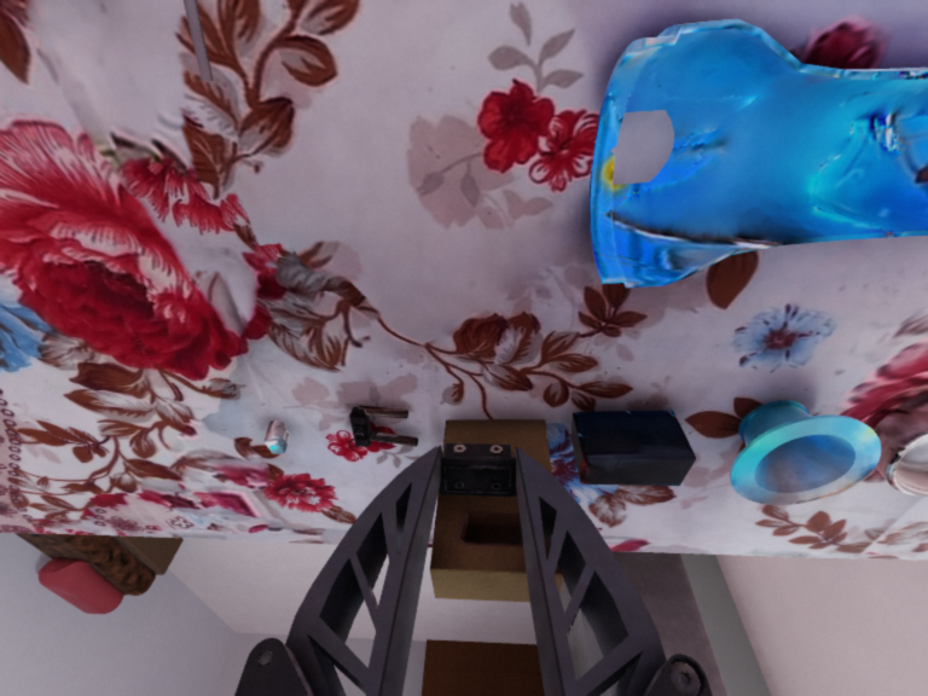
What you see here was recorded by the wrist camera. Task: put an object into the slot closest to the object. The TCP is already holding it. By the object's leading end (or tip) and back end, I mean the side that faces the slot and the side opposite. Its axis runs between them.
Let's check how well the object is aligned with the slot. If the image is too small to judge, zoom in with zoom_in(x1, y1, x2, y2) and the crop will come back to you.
zoom_in(390, 400, 570, 580)
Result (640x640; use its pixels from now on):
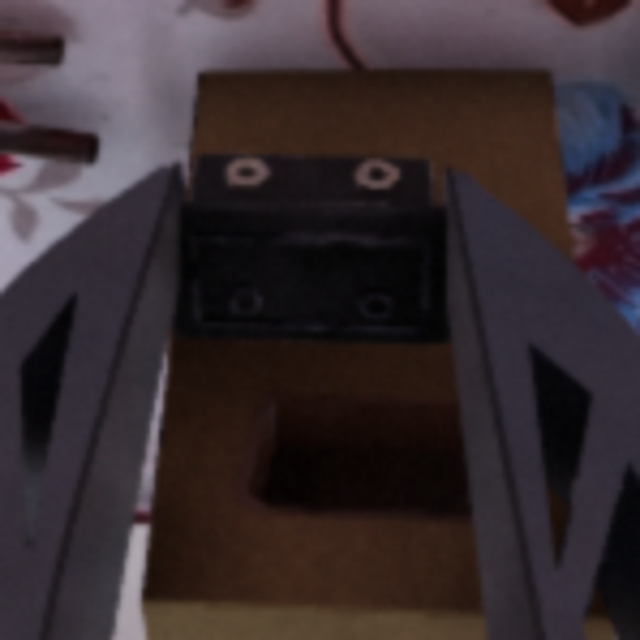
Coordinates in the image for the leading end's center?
[312, 307]
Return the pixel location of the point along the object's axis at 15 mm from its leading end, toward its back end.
[311, 180]
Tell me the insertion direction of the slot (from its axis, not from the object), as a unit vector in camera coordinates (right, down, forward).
[0.04, 0.77, 0.64]
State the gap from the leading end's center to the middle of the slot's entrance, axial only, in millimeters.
20 mm
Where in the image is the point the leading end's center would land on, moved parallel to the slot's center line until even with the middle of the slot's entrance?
[315, 417]
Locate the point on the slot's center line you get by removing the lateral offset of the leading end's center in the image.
[384, 346]
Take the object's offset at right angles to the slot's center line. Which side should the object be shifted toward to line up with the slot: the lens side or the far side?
the lens side
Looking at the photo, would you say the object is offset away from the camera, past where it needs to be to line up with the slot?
Yes
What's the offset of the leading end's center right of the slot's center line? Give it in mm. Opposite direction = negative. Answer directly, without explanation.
-7
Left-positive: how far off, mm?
7 mm
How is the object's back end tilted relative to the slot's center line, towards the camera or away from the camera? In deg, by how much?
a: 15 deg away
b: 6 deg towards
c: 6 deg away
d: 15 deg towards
a
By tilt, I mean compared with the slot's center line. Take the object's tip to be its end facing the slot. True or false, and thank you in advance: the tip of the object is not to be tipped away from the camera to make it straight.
False
